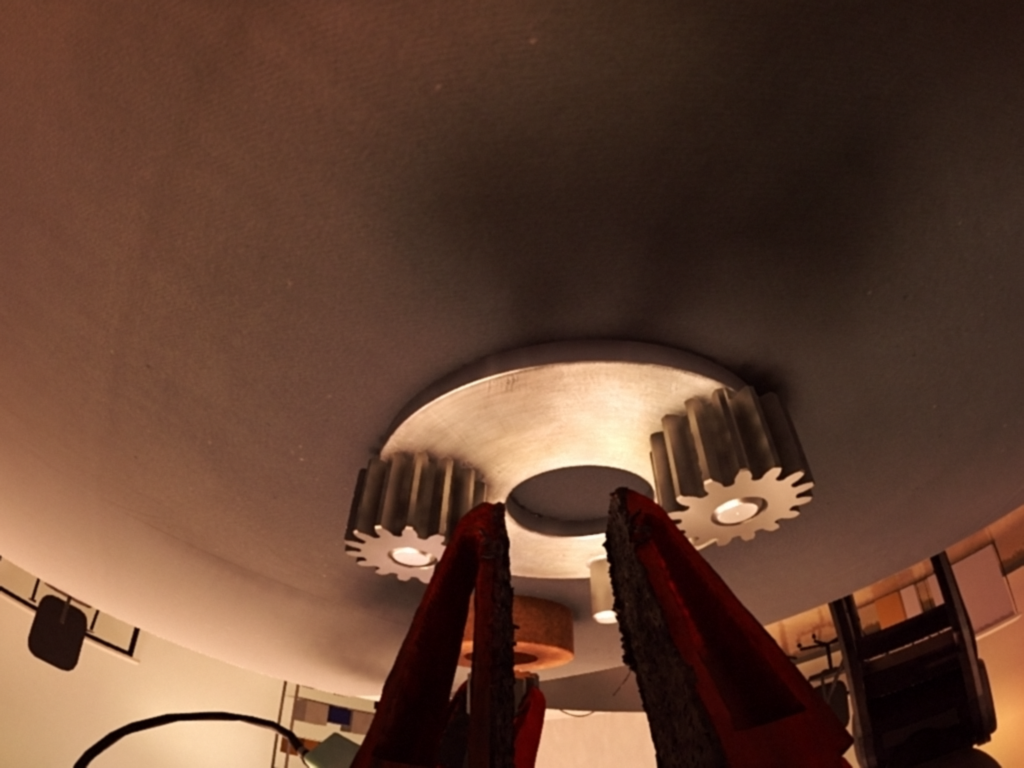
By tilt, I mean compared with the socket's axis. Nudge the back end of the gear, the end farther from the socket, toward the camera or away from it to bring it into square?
Toward the camera
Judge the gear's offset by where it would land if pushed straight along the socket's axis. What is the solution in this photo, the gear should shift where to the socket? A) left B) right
A
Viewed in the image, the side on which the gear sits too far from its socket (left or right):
Right
